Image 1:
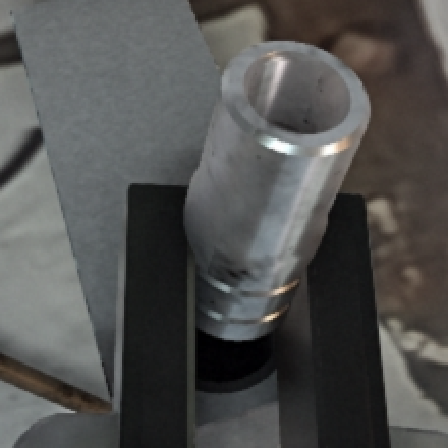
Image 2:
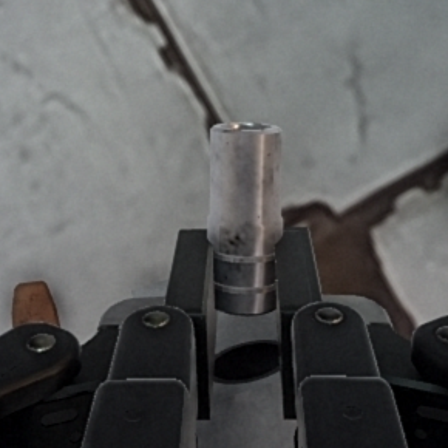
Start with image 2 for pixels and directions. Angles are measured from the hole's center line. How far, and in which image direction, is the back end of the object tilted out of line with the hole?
13° to the right

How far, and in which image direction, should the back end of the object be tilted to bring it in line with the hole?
13° to the left

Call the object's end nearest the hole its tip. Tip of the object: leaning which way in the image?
Left

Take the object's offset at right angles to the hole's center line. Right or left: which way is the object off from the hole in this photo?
It's off to the right.

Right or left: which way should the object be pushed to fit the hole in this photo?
It should be pushed to the left.

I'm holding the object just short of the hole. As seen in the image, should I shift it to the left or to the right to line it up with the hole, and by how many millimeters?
To the left, 2 mm

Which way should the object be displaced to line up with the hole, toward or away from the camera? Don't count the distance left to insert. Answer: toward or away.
away
